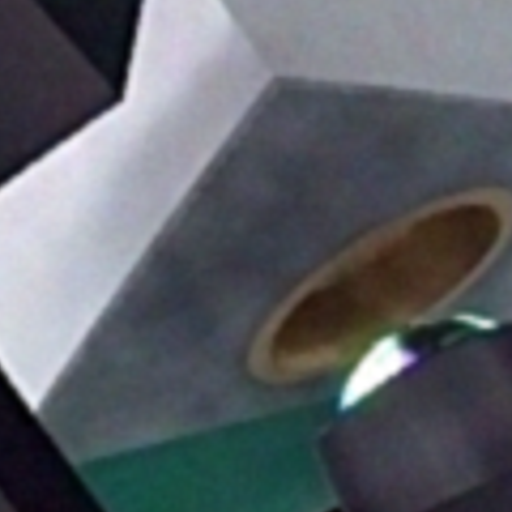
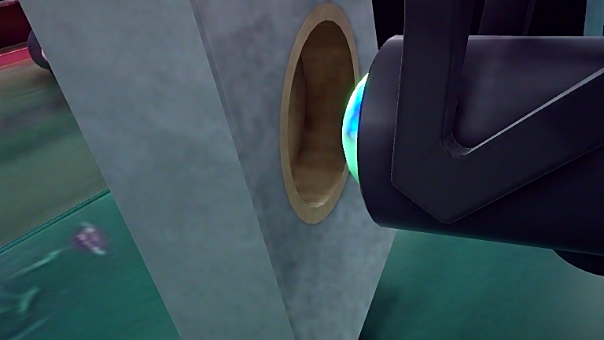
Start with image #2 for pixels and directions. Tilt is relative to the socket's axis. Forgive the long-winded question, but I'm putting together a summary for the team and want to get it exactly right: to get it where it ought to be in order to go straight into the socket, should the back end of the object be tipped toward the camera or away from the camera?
Away
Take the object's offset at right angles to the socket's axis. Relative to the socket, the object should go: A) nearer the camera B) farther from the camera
B
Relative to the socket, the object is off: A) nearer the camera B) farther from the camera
A
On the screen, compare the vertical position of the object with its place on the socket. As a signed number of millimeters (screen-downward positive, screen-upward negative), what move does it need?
-3 mm
